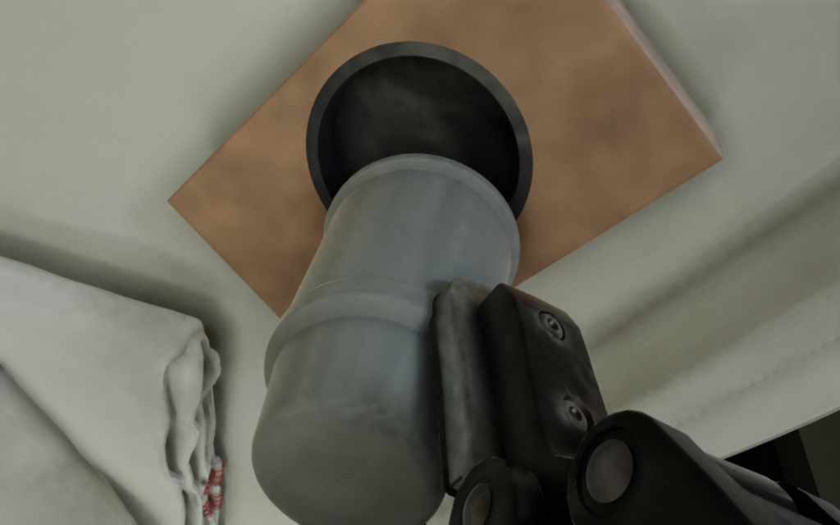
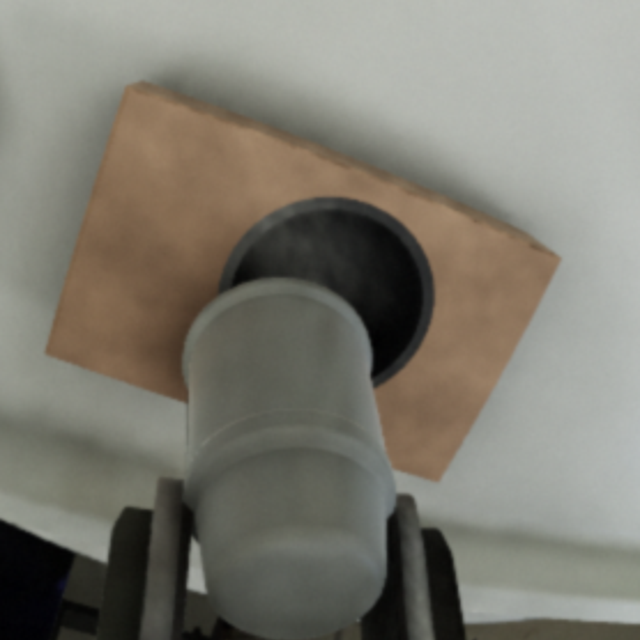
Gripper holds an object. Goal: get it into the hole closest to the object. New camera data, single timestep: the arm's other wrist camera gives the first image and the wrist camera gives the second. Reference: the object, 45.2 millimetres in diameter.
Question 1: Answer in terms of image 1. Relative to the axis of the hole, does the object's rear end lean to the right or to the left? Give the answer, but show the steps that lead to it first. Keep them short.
Leading end at [421, 243]
50 mm back along its center line: [376, 386]
If it were straight, that would be at [345, 373]
The difference has a component of 30.7 px to the right
At about 5.69 px/mm, that's 30.7 / 5.69 = 5.4 mm
Its rear end leans asin(5.4 / 50) = 6° that way, so its leading end points to the left
Final answer: Right

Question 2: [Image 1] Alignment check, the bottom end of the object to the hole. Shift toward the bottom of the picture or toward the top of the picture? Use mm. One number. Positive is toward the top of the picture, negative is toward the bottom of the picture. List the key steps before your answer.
Leading end at [421, 243], hole at [414, 162]
Gap along the axis ≈ 8.9 mm
Pushed straight in, it lands at [431, 227]
Its miss has a component of 63.4 px toward the bottom of the picture
Scale that way ≈ 3.9 px/mm
Offset = 63.4 / 3.9 = 16.3 mm
Final answer: 16.3

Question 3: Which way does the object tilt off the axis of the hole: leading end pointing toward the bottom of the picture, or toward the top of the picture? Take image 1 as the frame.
Up
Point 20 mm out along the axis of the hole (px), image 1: [389, 194]
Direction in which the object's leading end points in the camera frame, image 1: [0.15, -0.51, 0.85]
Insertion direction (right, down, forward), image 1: [0.26, -0.46, 0.85]
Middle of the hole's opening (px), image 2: [327, 304]
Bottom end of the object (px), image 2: [277, 360]
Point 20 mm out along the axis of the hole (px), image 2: [337, 337]
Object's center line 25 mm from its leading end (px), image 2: [283, 423]
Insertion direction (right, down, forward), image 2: [0.05, -0.36, 0.93]
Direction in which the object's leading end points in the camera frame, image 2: [0.03, -0.47, 0.88]
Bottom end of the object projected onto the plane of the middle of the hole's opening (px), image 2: [275, 344]
